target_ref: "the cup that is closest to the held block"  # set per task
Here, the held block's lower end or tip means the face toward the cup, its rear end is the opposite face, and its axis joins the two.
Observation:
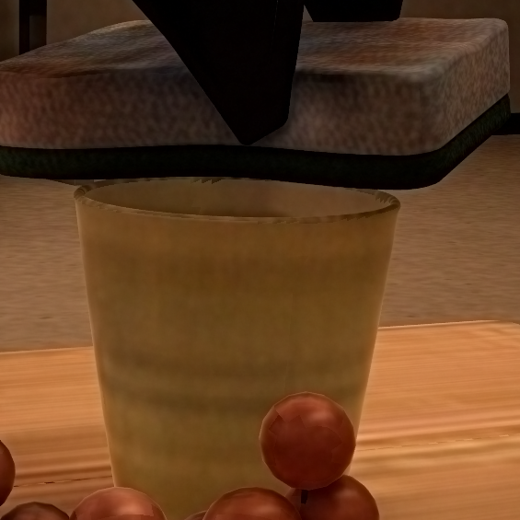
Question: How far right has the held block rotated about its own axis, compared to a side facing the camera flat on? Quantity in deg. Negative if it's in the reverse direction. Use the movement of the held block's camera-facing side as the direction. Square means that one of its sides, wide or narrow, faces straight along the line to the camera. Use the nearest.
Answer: -27
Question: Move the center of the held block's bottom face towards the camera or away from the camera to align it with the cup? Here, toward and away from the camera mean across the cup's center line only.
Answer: towards
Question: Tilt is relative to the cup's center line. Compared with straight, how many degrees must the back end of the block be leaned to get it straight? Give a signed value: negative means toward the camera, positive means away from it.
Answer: +8°
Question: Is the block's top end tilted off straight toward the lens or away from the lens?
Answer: Toward the lens, 8 degrees.
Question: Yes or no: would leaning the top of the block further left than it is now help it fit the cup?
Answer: no
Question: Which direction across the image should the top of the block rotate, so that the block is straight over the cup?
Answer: Right
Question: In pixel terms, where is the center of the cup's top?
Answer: (237,193)
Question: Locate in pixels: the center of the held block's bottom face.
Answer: (252,146)
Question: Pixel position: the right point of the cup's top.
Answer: (401,198)
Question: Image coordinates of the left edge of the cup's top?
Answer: (72,188)
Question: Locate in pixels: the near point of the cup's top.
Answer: (236,218)
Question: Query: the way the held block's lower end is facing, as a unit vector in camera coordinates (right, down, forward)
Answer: [0.08, 0.95, 0.31]
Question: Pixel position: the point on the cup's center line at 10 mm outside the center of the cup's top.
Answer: (238,151)
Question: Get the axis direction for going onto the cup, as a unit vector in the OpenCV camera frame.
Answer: [-0.04, 0.98, 0.18]
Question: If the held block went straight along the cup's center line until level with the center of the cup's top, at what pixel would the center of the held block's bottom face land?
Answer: (251,188)
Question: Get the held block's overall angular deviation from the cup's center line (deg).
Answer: 10 degrees
